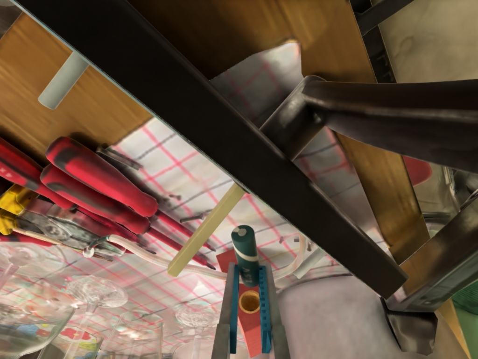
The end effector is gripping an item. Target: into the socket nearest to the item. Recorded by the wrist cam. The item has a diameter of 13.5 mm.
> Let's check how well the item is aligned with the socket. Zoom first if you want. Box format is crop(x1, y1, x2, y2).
crop(190, 219, 330, 359)
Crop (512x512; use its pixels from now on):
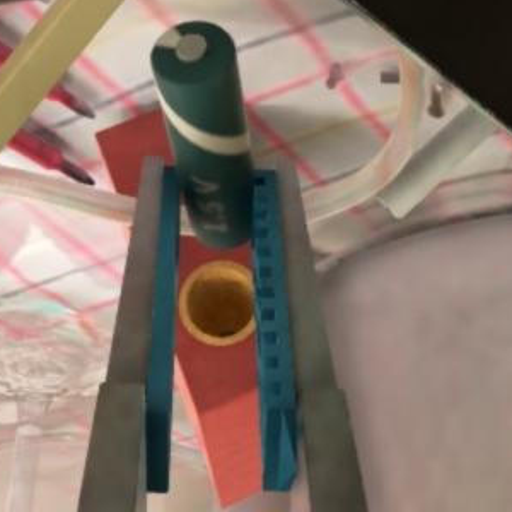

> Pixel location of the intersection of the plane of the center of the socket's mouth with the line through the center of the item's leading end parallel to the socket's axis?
[241, 311]

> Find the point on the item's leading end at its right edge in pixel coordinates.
[261, 209]

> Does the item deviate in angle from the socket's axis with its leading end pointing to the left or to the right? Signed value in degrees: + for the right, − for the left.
1

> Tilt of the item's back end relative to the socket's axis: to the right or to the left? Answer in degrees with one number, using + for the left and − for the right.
1

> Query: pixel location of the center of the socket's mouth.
[221, 301]

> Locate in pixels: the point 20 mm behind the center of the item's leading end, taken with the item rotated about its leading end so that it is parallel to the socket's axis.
[215, 152]

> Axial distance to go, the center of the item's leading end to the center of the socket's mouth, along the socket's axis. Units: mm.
35.6 mm

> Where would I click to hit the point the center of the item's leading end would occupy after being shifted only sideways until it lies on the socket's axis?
[203, 206]

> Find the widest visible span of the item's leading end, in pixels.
73

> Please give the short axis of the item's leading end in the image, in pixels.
66

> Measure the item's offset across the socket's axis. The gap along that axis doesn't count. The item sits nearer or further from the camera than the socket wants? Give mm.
Nearer, 2.9 mm.

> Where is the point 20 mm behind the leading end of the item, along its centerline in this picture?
[212, 152]
